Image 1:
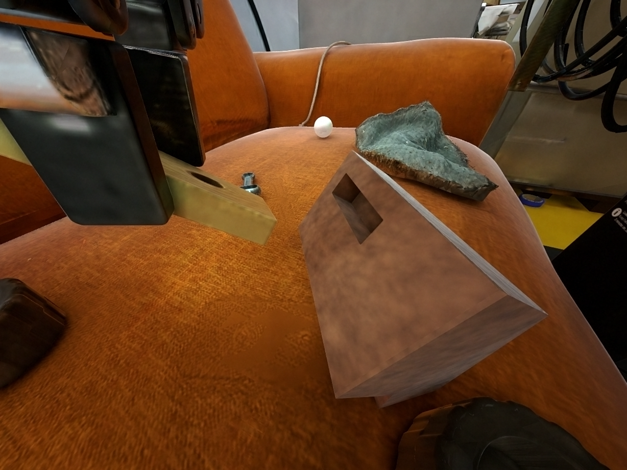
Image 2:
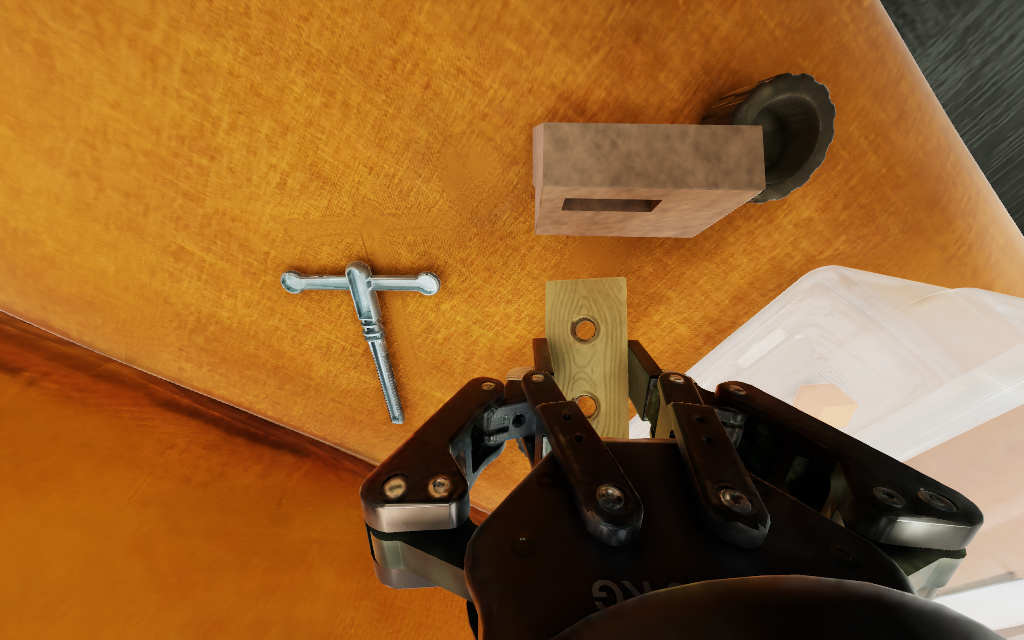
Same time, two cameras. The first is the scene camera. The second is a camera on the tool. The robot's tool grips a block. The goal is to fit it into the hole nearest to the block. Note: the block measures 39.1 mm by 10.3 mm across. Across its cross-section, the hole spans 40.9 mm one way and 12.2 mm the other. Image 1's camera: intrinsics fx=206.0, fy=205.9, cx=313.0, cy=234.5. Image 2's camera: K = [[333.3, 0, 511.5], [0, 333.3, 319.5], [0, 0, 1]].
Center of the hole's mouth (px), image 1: (352, 203)
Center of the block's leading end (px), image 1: (264, 218)
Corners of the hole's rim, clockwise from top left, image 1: (346, 172), (383, 220), (360, 245), (331, 192)
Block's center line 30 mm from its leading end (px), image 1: (188, 186)
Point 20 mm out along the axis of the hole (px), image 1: (313, 182)
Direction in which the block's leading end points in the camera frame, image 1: [0.81, 0.34, 0.48]
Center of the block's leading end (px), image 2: (585, 280)
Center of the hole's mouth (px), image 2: (609, 205)
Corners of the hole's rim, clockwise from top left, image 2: (564, 198), (662, 199), (650, 212), (561, 210)
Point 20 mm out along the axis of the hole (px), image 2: (609, 249)
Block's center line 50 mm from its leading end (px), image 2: (585, 381)
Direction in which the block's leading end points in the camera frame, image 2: [0.02, -0.99, 0.12]
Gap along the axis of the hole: 28 mm
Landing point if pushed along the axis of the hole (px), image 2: (585, 227)
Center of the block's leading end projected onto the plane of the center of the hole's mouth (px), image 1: (316, 238)
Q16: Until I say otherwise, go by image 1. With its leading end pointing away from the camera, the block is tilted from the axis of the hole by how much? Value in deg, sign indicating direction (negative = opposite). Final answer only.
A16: 1
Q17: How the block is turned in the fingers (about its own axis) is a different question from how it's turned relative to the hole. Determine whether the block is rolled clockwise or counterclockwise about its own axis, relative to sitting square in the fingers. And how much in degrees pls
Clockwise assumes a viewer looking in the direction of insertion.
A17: Counterclockwise, 18 degrees
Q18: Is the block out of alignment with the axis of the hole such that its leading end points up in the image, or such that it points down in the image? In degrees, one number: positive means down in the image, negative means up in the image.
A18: 1
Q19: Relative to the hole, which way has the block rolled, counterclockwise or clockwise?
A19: Counterclockwise
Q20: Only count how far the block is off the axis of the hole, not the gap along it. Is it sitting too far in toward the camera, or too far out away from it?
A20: Too far out away from it
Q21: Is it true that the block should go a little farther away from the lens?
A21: No
